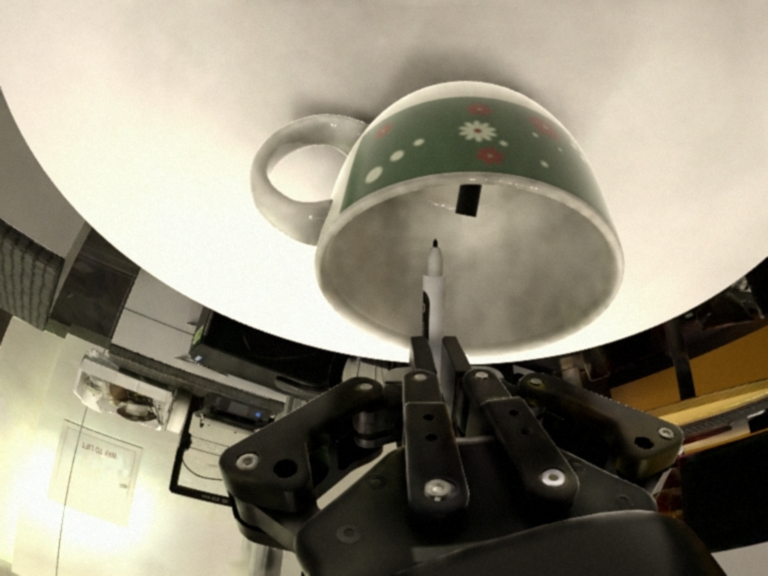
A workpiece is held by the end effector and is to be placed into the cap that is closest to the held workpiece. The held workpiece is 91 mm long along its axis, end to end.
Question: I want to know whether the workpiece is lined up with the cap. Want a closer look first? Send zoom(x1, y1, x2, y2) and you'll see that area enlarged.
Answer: zoom(350, 160, 490, 300)
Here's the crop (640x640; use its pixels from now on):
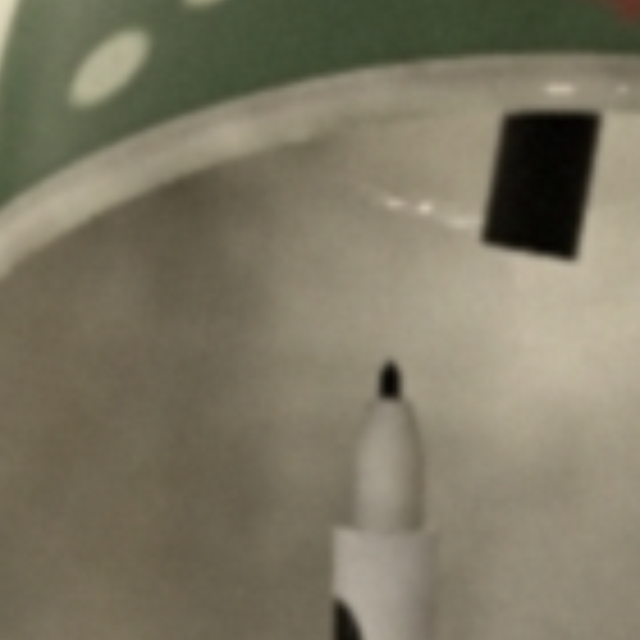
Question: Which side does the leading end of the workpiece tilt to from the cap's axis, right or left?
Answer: Left
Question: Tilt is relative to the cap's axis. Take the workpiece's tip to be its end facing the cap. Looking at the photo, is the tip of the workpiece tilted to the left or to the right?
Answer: To the left.
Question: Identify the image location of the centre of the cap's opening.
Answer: (527, 253)
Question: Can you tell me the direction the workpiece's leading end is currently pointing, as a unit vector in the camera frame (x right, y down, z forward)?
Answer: [0.01, -0.99, -0.12]
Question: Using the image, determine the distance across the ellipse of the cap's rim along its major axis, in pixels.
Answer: 74
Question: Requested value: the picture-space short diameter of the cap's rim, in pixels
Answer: 1
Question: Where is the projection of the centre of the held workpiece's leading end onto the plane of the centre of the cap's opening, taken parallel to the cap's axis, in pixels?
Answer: (413, 230)
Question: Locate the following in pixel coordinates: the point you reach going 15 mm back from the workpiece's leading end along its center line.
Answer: (387, 517)
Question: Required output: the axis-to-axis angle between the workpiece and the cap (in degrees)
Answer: 11
